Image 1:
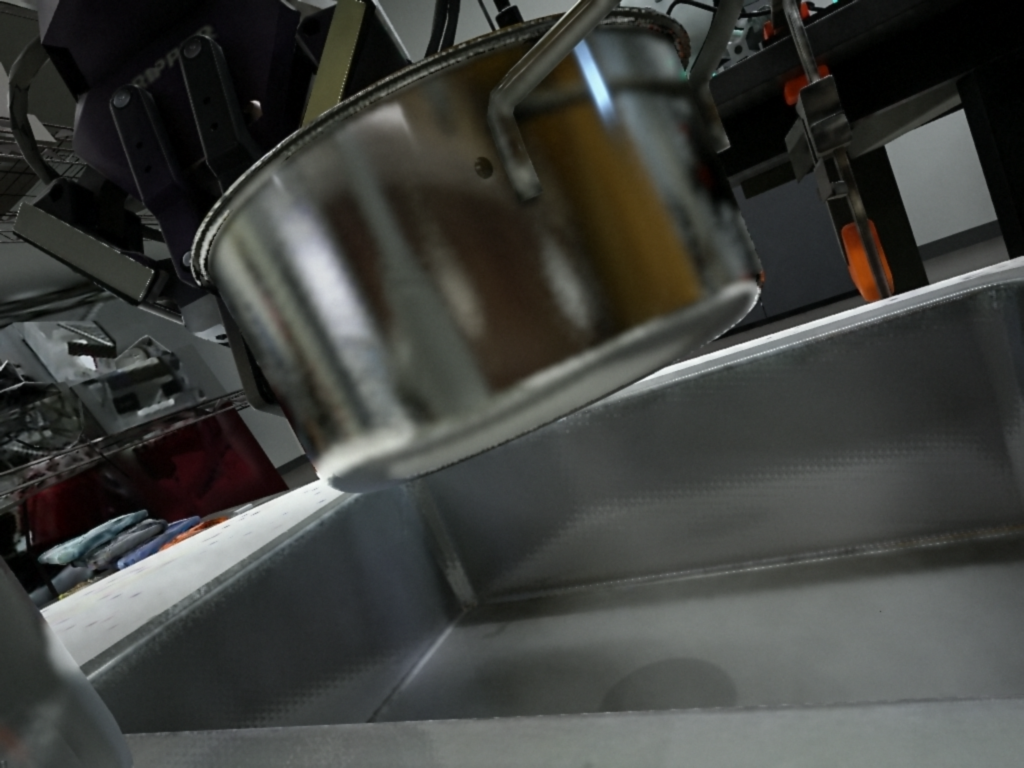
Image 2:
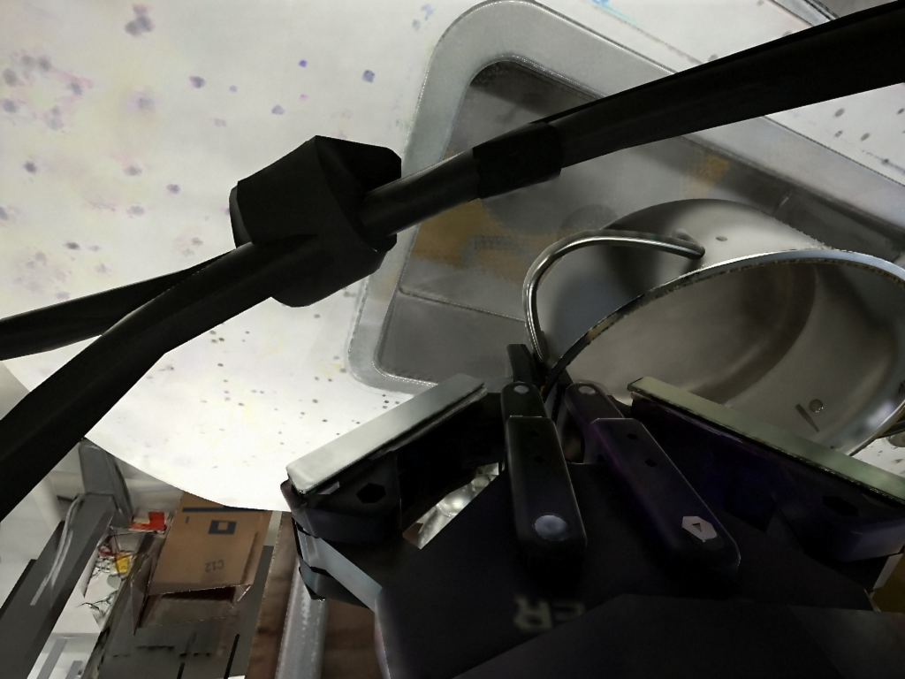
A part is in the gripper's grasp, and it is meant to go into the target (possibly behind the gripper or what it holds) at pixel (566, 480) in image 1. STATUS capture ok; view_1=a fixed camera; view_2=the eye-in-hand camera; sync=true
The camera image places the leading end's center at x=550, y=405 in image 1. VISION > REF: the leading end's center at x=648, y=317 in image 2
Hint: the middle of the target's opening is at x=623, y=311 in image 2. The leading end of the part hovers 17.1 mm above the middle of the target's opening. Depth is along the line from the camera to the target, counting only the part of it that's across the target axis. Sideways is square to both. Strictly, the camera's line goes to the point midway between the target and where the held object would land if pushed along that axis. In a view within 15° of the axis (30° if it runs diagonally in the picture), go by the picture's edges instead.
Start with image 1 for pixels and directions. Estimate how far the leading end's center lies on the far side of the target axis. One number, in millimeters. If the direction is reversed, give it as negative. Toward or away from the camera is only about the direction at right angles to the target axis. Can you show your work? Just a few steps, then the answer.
Image 1: leading end at x=550, y=405, target at x=566, y=480
Image 2: leading end at x=648, y=317, target at x=623, y=311
Let g be the gap along the axis, d the offset away from image 1's camera, and s the offset to the right in image 1
s ≈ 3.3 mm
In image 1 it looks 19.2 mm out along the axis: 0.96 g + 0.28 d = 19.2
In image 2 it looks 7.5 mm out along the axis: 0.73 g - 0.59 d + 0.34 s = 7.5
Solving: g = 17.0 mm, d = 10.2 mm
Answer: 10.2

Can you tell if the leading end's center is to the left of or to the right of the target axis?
Right

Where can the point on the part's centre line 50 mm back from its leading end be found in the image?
x=468, y=229

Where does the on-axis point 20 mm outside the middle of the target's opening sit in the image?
x=536, y=405

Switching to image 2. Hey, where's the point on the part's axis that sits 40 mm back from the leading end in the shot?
x=687, y=377

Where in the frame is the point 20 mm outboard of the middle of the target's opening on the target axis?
x=639, y=338

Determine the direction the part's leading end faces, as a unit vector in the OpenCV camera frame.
[-0.01, -0.62, 0.78]

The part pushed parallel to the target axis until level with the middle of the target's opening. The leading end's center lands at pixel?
x=634, y=295

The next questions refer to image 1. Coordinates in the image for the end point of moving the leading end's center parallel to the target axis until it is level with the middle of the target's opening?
x=574, y=465
